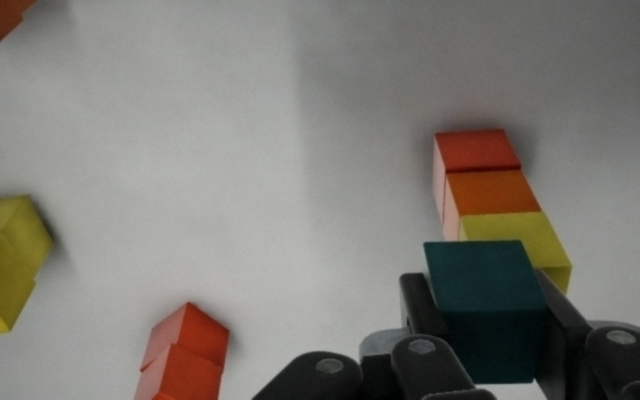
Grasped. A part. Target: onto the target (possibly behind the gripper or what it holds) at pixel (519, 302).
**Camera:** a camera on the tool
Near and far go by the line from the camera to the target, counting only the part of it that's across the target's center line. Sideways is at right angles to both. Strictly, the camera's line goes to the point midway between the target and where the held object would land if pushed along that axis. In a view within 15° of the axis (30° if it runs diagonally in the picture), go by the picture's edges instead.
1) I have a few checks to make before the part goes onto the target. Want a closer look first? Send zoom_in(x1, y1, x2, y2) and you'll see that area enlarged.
zoom_in(300, 70, 630, 400)
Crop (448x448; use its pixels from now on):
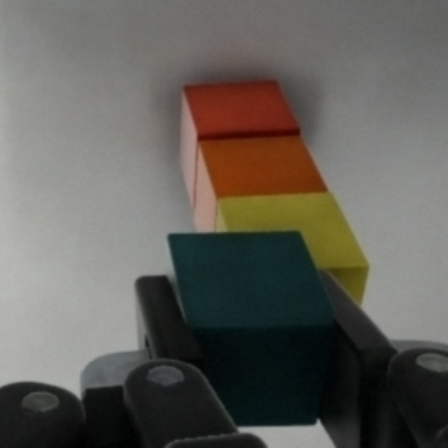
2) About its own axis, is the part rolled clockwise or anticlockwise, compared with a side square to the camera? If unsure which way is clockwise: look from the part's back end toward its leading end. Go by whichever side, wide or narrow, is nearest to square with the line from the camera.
Clockwise
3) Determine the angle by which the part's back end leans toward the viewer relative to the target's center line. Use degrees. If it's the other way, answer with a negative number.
1
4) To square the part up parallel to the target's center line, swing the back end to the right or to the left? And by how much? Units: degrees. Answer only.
0 deg
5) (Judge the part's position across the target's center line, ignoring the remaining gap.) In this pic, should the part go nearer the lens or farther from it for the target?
Farther
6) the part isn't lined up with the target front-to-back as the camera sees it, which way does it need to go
back, away from the camera
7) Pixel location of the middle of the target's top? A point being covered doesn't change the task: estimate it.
x=298, y=316
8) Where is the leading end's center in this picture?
x=226, y=281
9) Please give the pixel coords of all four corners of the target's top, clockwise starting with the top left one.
x=240, y=271, x=372, y=264, x=352, y=357, x=230, y=362
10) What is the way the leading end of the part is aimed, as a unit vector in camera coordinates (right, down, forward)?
[-0.01, -0.56, 0.83]
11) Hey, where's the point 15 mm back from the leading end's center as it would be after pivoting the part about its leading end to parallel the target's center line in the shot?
x=242, y=336
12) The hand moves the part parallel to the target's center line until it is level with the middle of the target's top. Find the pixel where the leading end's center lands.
x=224, y=274
